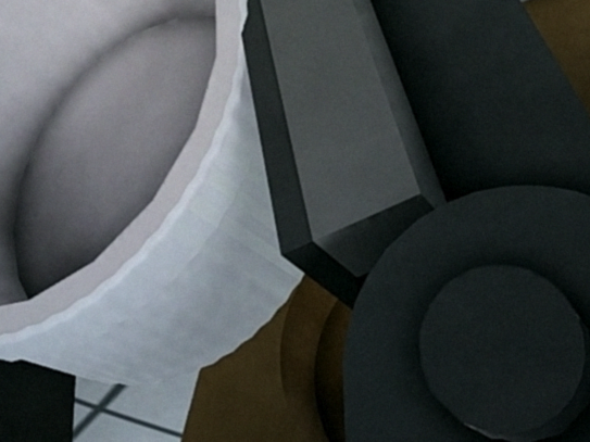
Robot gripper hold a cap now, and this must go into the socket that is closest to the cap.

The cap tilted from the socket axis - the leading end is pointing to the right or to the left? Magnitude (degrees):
1° left
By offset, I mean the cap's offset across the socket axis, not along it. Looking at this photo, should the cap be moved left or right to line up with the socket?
It should be moved right.
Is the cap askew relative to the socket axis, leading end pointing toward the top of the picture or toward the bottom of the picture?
up
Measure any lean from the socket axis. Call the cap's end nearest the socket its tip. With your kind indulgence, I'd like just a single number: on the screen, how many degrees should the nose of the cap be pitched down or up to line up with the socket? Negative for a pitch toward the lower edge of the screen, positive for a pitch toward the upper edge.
-6°
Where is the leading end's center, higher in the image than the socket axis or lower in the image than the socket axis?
lower
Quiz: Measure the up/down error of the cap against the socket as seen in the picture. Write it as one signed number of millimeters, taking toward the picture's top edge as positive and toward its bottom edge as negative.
-2 mm
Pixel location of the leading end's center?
x=166, y=178
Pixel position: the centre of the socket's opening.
x=399, y=342
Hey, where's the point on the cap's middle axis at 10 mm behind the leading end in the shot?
x=90, y=127
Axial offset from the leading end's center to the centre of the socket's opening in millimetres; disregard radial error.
47 mm
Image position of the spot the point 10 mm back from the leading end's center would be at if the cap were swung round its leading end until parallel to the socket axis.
x=88, y=116
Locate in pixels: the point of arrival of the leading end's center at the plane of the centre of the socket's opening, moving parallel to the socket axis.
x=389, y=360
